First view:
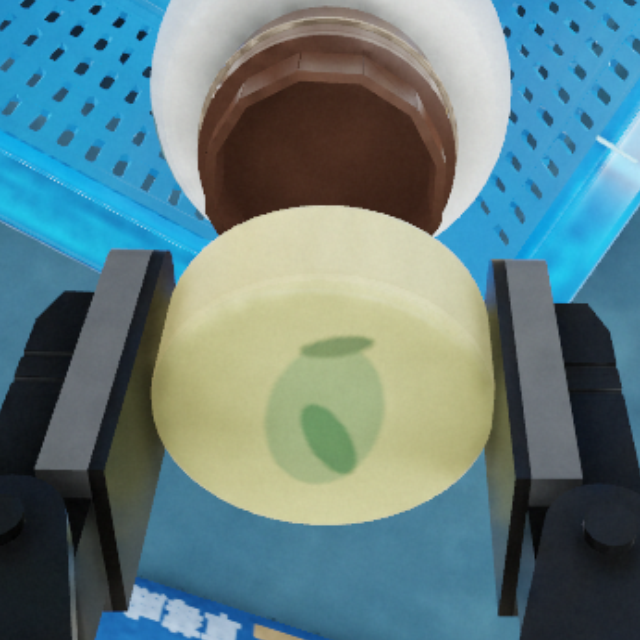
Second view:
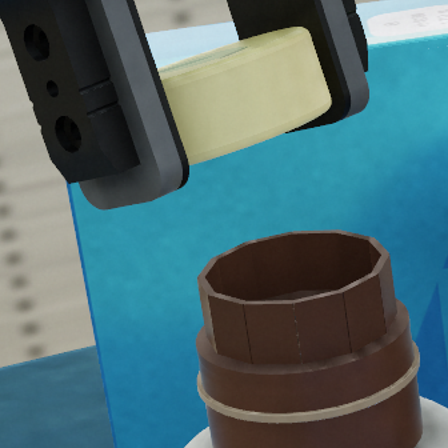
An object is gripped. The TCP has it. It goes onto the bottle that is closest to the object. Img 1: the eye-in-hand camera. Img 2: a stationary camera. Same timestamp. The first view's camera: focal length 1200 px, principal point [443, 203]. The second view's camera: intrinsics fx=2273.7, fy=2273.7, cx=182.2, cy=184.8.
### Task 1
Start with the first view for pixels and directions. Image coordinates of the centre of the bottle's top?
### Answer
[325, 189]
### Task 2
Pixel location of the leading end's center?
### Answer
[329, 329]
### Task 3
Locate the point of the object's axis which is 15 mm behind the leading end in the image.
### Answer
[324, 416]
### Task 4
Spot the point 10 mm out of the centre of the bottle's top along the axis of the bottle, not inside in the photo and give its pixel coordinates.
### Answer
[323, 214]
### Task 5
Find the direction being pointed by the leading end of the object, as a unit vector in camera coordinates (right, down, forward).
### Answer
[-0.04, -0.58, 0.81]
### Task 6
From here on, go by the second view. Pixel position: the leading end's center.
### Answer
[226, 142]
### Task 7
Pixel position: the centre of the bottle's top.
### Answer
[292, 265]
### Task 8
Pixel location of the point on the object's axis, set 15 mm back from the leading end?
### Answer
[199, 61]
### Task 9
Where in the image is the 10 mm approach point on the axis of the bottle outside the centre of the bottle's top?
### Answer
[285, 212]
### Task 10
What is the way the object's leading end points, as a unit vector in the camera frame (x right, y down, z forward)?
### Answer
[0.32, 0.94, 0.11]
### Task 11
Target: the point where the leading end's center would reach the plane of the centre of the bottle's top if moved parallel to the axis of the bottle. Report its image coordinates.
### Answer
[244, 258]
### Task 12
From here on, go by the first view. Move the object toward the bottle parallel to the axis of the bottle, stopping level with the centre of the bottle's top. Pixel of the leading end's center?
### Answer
[333, 260]
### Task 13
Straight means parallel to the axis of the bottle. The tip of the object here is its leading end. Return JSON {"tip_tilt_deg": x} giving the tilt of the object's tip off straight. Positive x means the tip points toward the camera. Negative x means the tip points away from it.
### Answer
{"tip_tilt_deg": 15.6}
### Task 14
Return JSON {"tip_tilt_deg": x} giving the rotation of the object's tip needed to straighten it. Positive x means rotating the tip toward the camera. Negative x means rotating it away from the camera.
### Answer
{"tip_tilt_deg": -15.6}
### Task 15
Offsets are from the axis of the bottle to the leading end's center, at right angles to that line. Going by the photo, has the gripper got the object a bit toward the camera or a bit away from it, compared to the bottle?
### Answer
A bit away from the camera, 10.7 mm.
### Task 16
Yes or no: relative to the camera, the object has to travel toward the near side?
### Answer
Yes
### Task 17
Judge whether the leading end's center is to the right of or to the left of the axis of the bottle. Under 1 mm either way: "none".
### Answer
Right
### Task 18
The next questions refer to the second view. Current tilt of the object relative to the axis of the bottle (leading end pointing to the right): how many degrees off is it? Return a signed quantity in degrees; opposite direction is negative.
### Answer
9.9
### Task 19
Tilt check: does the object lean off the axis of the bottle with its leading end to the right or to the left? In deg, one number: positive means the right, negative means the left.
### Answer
9.9
